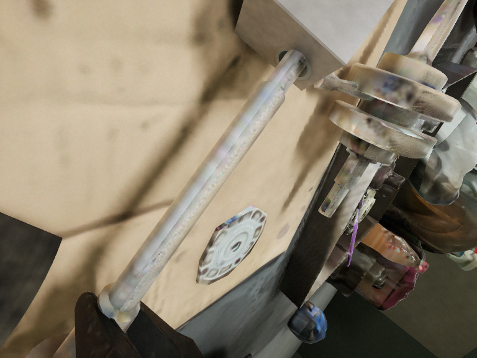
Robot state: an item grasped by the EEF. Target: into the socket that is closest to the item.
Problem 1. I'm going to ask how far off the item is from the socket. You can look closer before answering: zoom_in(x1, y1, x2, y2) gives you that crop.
zoom_in(160, 0, 380, 220)
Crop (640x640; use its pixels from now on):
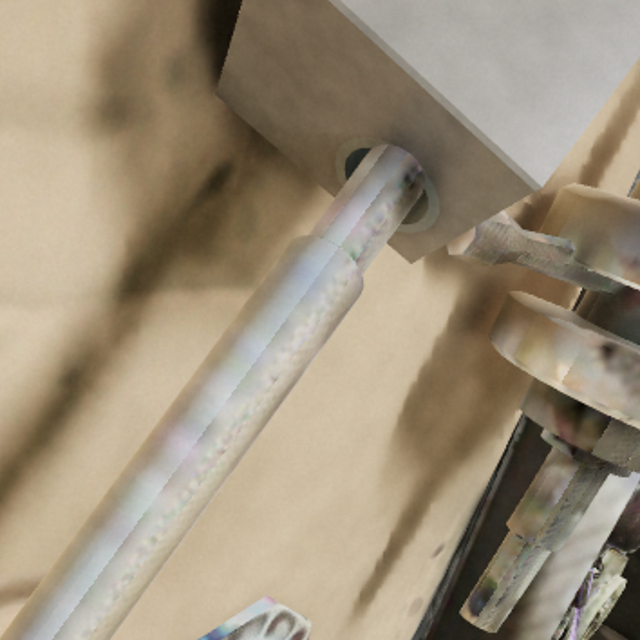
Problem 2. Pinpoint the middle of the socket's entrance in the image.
(385, 188)
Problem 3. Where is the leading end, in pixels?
(395, 172)
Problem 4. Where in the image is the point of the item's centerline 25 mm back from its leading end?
(287, 321)
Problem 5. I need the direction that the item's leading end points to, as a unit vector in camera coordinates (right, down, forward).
[0.58, -0.81, 0.02]
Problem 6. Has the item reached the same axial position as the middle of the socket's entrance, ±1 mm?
Yes
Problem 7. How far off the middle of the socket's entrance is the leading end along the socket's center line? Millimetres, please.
1 mm
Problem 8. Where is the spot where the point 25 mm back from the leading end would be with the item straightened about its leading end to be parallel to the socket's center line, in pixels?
(284, 320)
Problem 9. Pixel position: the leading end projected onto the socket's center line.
(382, 192)
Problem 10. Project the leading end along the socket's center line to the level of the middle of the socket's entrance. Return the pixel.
(398, 168)
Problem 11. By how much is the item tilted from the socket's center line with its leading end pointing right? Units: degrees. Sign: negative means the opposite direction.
-1
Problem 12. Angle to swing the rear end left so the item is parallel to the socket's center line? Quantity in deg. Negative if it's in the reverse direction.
1
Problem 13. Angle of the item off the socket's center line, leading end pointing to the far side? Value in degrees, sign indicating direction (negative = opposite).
1
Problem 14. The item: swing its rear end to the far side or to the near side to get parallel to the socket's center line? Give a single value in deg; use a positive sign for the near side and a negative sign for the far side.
-1
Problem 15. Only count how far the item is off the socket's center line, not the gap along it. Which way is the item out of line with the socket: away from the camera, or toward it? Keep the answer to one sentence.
It is out of line toward the camera.
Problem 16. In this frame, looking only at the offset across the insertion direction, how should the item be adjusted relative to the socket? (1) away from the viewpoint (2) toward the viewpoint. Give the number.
1
